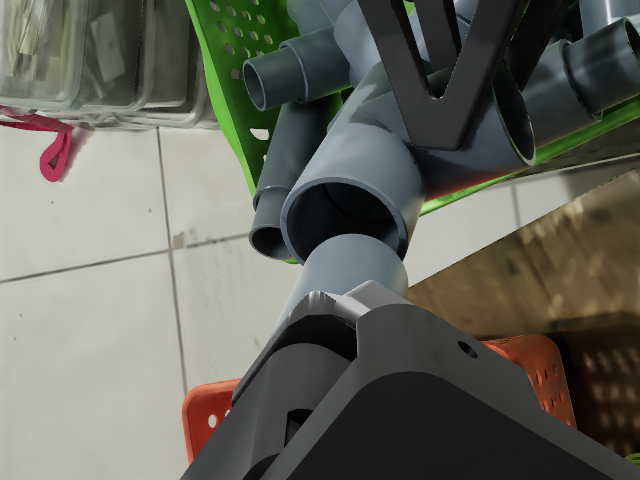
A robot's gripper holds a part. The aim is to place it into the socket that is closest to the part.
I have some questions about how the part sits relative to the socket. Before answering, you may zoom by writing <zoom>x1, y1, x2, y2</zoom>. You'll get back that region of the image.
<zoom>250, 140, 510, 400</zoom>
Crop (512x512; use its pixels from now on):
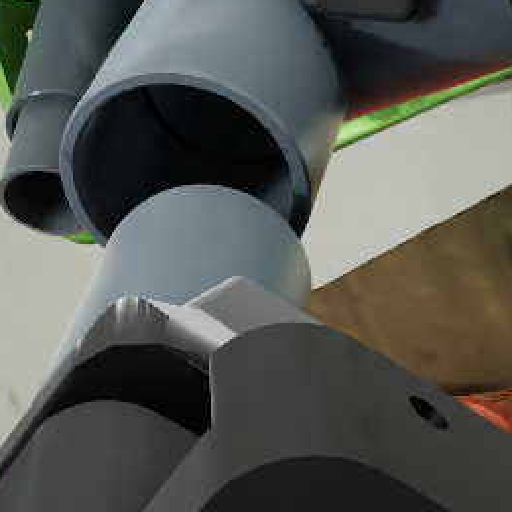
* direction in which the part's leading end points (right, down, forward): [0.15, -0.33, 0.93]
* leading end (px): (205, 284)
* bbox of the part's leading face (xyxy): [102, 184, 311, 379]
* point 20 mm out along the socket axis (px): (143, 264)
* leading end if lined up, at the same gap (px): (168, 212)

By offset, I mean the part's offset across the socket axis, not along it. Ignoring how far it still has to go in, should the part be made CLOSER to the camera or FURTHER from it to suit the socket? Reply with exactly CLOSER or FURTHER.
CLOSER

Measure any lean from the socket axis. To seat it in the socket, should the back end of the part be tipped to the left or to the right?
left
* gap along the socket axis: 7 mm
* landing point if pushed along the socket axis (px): (217, 255)

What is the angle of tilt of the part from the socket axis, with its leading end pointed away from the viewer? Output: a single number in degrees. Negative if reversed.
17

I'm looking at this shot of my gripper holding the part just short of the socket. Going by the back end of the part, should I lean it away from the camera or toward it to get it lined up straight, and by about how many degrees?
Away from the camera, 17°
